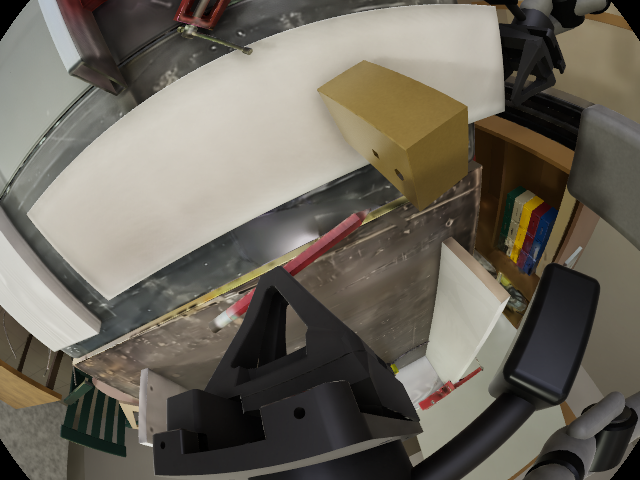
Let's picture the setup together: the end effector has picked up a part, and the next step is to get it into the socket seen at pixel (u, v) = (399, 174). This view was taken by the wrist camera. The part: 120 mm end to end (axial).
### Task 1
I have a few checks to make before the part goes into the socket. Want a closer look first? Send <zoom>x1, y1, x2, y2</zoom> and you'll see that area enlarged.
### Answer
<zoom>310, 140, 420, 250</zoom>
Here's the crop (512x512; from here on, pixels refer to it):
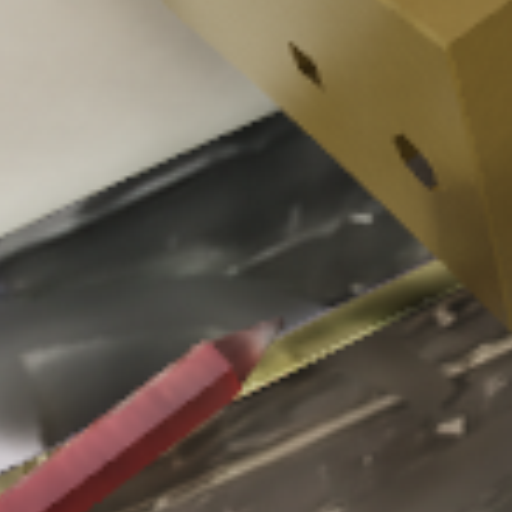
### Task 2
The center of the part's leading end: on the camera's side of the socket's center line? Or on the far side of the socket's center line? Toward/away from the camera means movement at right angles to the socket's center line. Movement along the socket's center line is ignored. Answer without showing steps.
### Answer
far side
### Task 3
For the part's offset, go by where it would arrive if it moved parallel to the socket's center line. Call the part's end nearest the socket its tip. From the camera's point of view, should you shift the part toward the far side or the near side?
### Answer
The near side
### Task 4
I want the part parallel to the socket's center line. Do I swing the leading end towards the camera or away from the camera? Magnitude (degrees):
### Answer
towards, 9 degrees
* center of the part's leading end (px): (285, 318)
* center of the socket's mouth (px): (416, 162)
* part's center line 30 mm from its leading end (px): (92, 464)
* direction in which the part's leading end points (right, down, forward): [0.80, -0.60, 0.03]
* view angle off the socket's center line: 74 degrees
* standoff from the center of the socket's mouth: 22.8 mm
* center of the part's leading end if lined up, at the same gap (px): (264, 275)
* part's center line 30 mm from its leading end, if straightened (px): (91, 462)
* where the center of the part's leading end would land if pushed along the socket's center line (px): (427, 212)
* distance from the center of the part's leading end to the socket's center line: 11.1 mm
